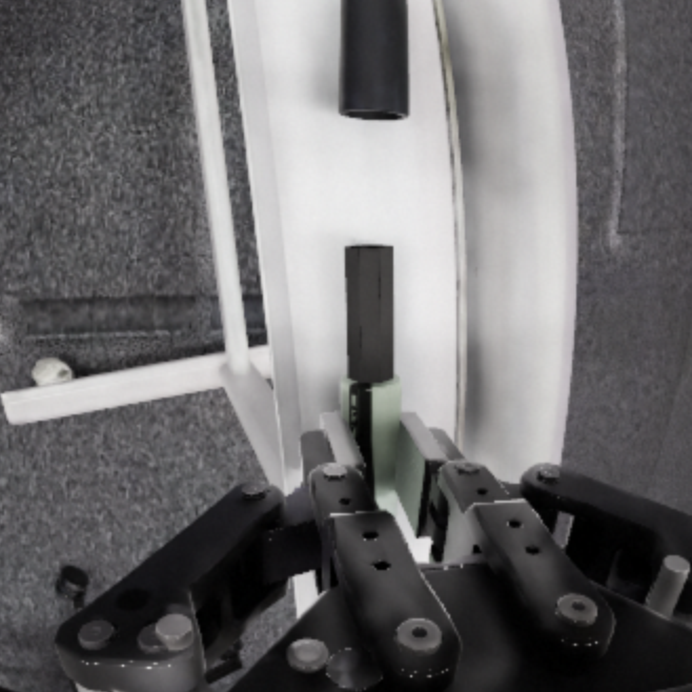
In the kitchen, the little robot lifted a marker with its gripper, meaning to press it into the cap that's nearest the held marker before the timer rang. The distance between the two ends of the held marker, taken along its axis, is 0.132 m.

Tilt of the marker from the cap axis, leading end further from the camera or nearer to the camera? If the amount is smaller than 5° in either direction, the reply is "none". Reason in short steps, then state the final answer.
Leading end at (368, 246)
50 mm back along its center line: (370, 422)
If it were straight, that would be at (356, 421)
The difference has a component of 0.2 px nearer to the camera
At about 1.31 px/mm, that's 0.2 / 1.31 = 0.2 mm
Its back end leans asin(0.2 / 50) = 0° that way
So: none
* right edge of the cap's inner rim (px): (402, 117)
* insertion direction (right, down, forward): [0.02, -0.94, -0.35]
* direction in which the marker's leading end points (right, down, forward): [-0.07, -0.94, -0.33]
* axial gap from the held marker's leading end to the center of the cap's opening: 35.5 mm
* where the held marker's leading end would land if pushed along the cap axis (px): (373, 114)
